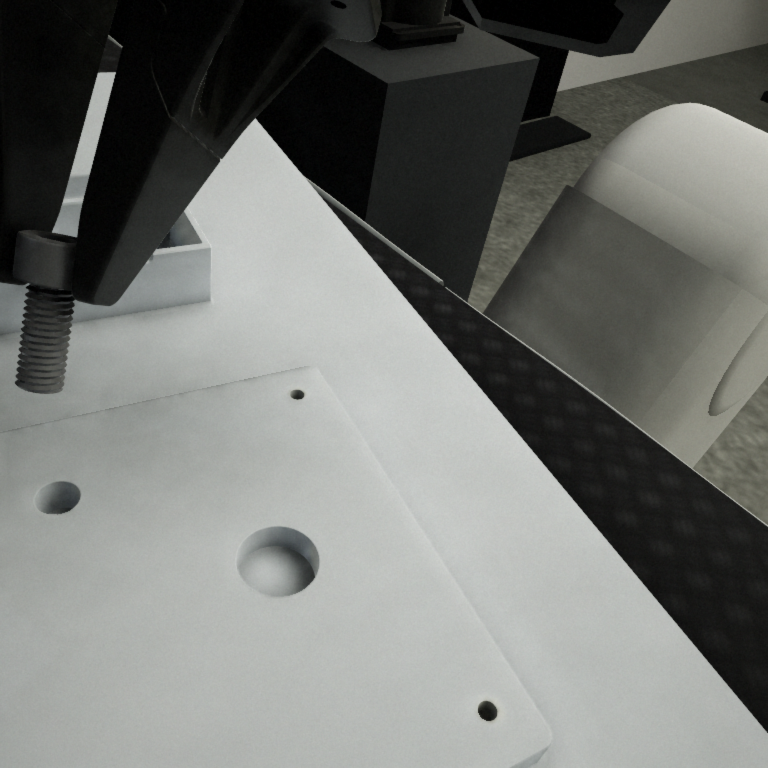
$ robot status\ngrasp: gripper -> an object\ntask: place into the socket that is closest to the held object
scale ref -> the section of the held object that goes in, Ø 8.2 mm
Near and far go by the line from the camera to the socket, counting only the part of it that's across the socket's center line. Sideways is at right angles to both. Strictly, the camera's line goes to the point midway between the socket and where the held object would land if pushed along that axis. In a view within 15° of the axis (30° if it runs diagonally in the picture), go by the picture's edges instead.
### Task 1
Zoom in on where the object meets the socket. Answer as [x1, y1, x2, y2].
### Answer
[0, 200, 440, 640]
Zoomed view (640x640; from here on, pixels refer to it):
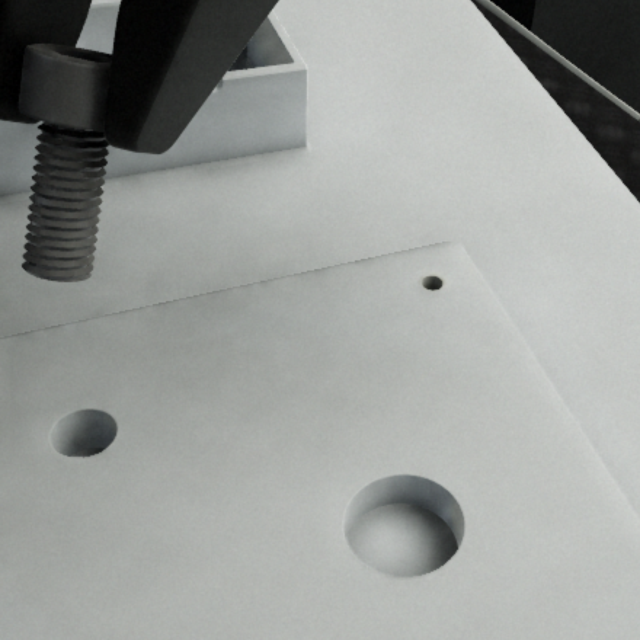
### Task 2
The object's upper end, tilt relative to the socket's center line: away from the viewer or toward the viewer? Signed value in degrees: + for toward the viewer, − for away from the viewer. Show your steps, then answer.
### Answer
If it were straight, the object would be seen about 48° from end-on
It's seen about 72° from end-on
Its upper end leans 72 - 48 = 24° away from the viewer, so its bottom points toward the viewer
Final answer: -24
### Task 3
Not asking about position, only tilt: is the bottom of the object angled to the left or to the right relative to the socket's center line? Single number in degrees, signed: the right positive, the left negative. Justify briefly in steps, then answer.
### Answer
Bottom at (57, 272)
20 mm back along its center line: (76, 119)
If it were straight, that would be at (32, 145)
The difference has a component of 50.3 px to the right
At about 9.17 px/mm, that's 50.3 / 9.17 = 5.5 mm
Its upper end leans asin(5.5 / 20) = 16° that way, so its bottom points to the left
Final answer: -16
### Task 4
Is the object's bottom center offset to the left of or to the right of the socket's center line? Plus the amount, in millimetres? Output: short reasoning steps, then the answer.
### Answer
Bottom at (57, 272), socket at (83, 432)
Gap along the axis ≈ 31.7 mm
Pushed straight in, it lands at (88, 428)
Its miss has a component of 5.7 px to the right
Scale that way ≈ 7.49 px/mm
Offset = 5.7 / 7.49 = 0.8 mm
Final answer: 0.8 mm right
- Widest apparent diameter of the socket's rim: 67 px
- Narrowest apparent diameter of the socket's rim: 46 px
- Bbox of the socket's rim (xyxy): [50, 408, 116, 456]
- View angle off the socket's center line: 40°
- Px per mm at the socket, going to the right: 7.5
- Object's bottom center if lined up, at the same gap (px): (51, 275)
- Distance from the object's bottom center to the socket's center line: 0.9 mm
